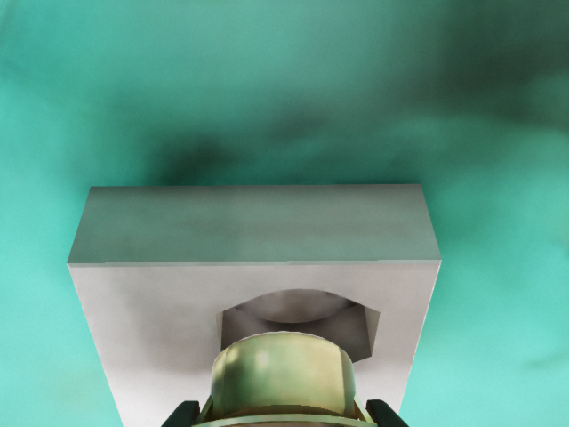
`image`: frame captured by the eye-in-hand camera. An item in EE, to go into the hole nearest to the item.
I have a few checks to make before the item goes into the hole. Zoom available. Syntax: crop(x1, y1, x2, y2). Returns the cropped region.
crop(110, 97, 440, 427)
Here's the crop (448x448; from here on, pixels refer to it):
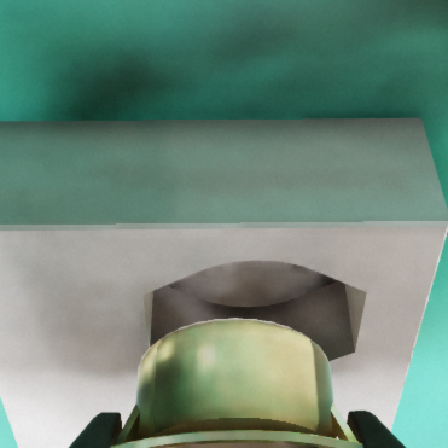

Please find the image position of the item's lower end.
(233, 358)

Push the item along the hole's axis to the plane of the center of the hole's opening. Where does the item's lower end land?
(233, 334)

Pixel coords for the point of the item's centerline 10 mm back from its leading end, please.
(234, 427)

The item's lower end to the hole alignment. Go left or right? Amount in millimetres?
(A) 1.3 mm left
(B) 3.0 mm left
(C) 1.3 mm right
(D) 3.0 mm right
D

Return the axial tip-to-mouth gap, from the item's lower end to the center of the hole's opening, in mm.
4.0 mm

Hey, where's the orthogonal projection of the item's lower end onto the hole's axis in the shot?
(254, 349)

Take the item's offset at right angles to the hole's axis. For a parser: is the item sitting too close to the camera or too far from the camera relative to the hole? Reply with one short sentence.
It is too far from the camera.

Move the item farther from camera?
No

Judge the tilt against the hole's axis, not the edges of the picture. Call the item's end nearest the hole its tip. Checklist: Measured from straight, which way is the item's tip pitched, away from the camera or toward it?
The tip is pitched 5° toward the camera.

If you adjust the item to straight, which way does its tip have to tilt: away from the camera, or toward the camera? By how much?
Away from the camera, 5 degrees

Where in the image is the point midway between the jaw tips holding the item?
(234, 446)

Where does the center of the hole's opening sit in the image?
(253, 324)

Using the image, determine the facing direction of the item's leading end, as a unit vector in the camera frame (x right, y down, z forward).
[-0.02, -0.75, 0.66]

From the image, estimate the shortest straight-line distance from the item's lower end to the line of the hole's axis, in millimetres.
3.6 mm
